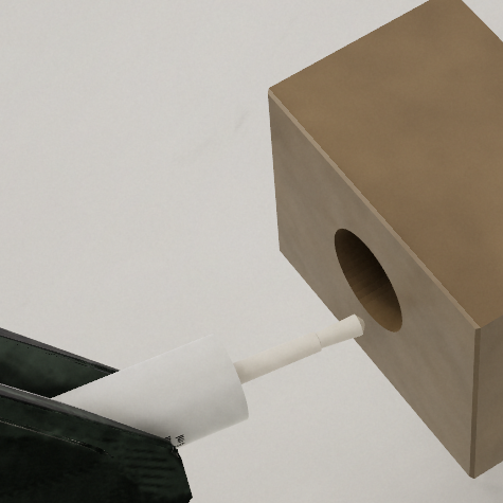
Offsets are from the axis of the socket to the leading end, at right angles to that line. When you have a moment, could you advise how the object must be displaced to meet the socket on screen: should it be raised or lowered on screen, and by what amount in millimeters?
Raised, 5.7 mm

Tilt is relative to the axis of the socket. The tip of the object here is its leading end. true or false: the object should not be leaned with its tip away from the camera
false

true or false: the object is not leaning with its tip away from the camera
true

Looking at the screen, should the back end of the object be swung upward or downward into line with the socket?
downward

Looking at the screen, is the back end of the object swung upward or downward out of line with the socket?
upward

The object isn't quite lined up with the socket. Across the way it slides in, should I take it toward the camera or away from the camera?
toward

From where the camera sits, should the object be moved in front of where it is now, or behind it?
in front

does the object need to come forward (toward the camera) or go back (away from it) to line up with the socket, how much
forward, 6.7 mm
